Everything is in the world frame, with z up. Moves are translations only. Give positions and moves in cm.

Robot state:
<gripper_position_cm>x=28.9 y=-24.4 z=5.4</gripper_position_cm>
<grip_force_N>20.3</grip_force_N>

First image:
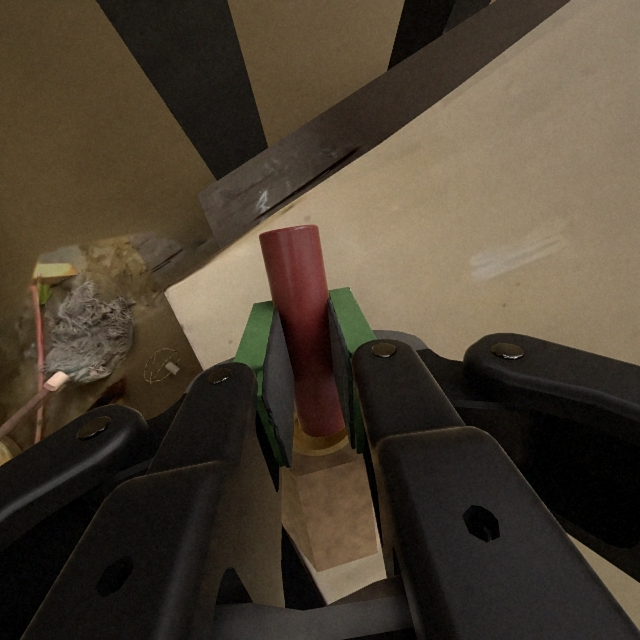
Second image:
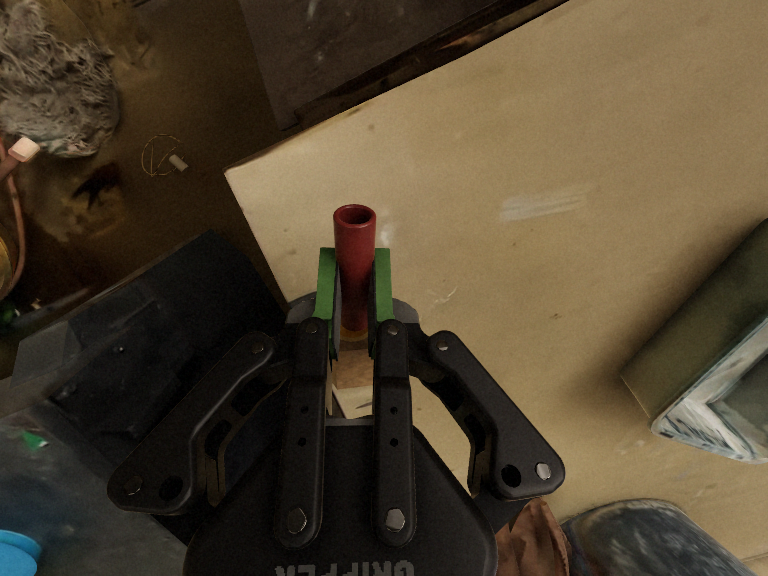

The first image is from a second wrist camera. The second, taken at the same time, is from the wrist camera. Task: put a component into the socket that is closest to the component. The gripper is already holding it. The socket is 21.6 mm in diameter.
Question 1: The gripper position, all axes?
x=28.9 y=-24.4 z=5.4

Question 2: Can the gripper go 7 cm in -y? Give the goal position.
x=28.9 y=-31.4 z=5.4
